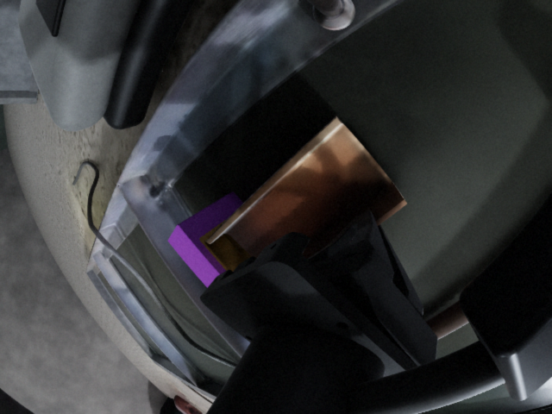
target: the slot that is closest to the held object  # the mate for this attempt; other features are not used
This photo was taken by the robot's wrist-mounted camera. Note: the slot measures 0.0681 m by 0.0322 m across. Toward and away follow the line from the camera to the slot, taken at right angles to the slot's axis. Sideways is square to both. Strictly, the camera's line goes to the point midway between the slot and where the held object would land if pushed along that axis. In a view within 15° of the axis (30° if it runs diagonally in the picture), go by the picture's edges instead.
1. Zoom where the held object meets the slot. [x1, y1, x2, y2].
[130, 110, 380, 360]
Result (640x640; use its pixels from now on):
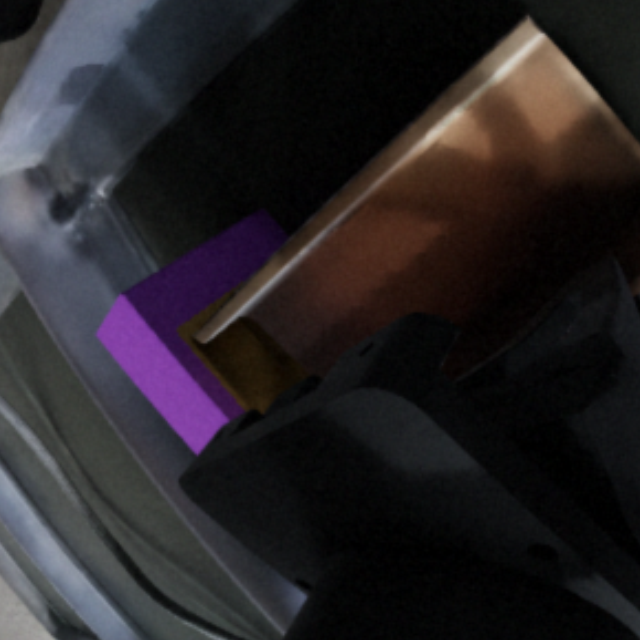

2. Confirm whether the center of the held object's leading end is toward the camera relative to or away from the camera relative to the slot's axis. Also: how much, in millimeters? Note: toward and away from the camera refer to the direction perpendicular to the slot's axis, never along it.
Toward, 5.2 mm

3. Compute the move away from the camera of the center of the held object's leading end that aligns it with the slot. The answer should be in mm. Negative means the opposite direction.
5.2

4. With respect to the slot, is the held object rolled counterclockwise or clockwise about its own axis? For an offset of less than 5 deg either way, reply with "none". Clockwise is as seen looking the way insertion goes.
Counterclockwise

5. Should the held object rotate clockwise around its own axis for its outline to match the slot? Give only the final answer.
Yes

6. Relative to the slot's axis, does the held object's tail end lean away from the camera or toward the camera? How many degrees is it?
Away, 12.4 deg

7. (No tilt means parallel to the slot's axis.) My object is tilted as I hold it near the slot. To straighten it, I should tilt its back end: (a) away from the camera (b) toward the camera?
b
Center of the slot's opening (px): [286, 390]
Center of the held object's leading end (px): [291, 385]
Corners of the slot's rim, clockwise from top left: [188, 337], [248, 293], [375, 435], [329, 493]
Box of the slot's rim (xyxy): [188, 293, 375, 493]
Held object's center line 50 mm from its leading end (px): [400, 298]
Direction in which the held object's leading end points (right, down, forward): [-0.68, 0.59, 0.43]
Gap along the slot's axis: 10.1 mm
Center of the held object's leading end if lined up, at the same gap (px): [301, 378]
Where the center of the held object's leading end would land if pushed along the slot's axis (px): [276, 397]
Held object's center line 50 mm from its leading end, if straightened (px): [384, 312]
